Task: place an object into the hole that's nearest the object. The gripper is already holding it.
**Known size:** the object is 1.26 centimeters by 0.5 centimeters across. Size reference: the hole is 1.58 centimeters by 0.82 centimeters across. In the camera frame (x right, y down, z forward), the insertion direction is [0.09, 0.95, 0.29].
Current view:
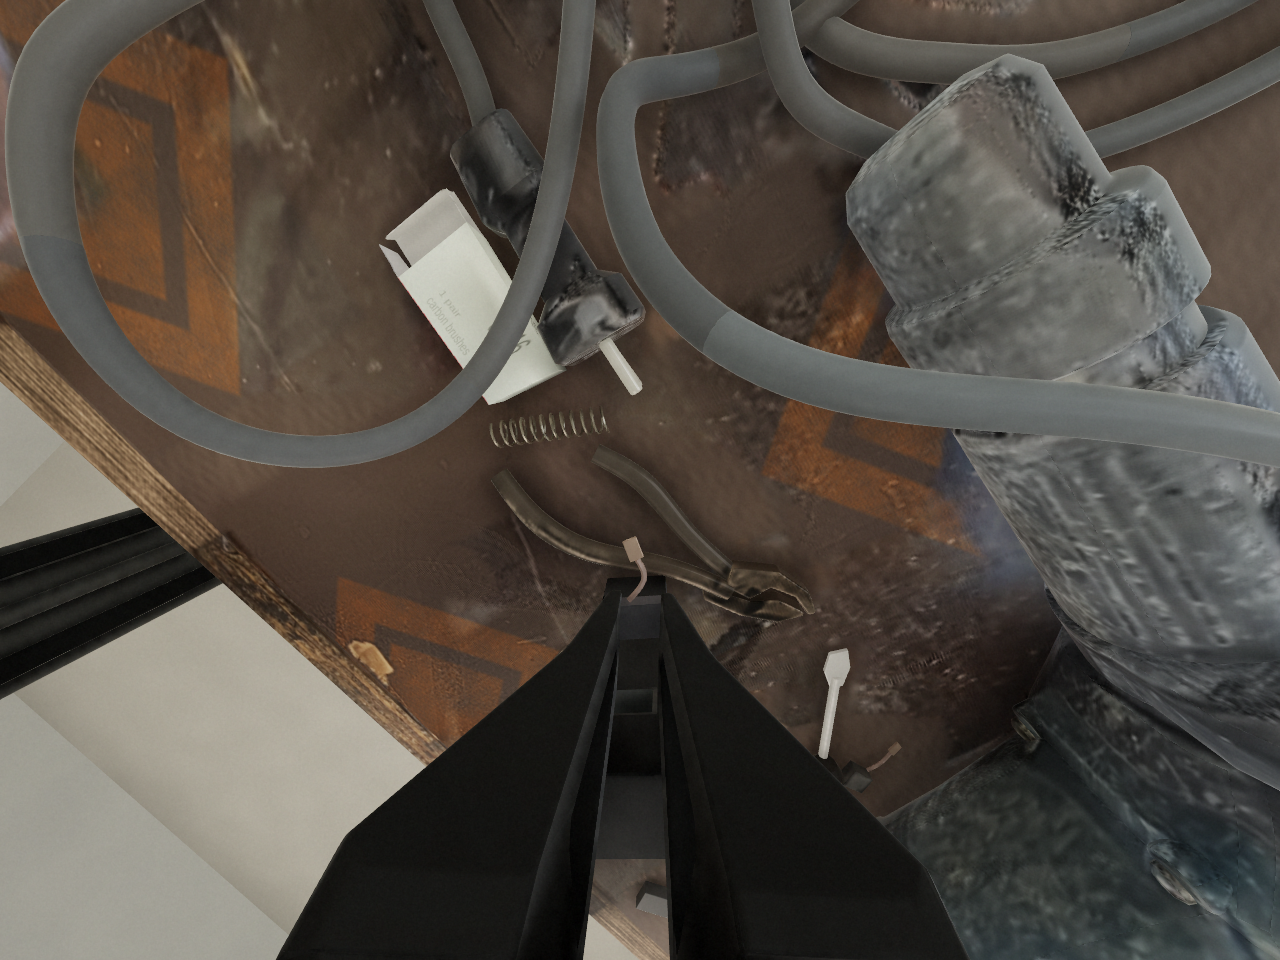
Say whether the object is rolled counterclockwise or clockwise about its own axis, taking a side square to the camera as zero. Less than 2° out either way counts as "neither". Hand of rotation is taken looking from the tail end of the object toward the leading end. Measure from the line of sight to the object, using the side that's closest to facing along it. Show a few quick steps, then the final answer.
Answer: Across its leading end, its midline runs from [617, 636] to [661, 632]
Square to the camera, that would run from [617, 634] to [661, 634]
So it's rolled about 9° counterclockwise
Answer: Counterclockwise

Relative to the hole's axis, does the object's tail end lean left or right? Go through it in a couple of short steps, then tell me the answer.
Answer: Leading end at [639, 634]
20 mm back along its center line: [640, 565]
If it were straight, that would be at [632, 569]
The difference has a component of 8.6 px right
At about 3.78 px/mm, that's 8.6 / 3.78 = 2.3 mm
Its tail end leans asin(2.3 / 20) = 7° that way, so its leading end points left
Answer: Right

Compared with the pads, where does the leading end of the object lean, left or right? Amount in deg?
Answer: Right, 2°

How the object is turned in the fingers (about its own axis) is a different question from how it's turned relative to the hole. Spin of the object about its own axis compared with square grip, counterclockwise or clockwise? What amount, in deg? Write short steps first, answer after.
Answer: Across its leading end, its midline runs from [617, 636] to [661, 632]
Square in the fingers, that would run from [617, 634] to [661, 635]
So it's rolled about 10° counterclockwise
Answer: Counterclockwise, 10°

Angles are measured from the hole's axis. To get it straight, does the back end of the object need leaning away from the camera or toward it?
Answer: Toward the camera

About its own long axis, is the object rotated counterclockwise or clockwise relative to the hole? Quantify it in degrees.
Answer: Counterclockwise, 12°

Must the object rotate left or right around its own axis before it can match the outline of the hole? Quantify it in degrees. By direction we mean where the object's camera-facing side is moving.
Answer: Left, 12°

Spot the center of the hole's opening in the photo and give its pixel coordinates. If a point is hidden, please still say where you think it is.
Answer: [625, 701]

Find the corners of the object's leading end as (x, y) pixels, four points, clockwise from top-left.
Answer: [616, 631], [659, 628], [663, 637], [618, 641]

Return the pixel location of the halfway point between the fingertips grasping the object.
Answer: [640, 609]

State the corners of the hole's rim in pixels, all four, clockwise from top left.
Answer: [600, 690], [652, 688], [652, 712], [595, 713]

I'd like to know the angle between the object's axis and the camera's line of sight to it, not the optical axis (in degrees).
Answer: 59°

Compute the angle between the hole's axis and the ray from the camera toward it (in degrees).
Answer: 45°

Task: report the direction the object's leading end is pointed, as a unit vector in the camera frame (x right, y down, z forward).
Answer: [-0.01, 0.98, 0.17]

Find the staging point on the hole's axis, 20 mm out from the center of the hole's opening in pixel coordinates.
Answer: [617, 642]

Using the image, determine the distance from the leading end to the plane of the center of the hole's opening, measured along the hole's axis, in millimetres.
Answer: 20.9 mm

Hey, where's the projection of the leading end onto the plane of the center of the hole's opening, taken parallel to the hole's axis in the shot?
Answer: [646, 695]
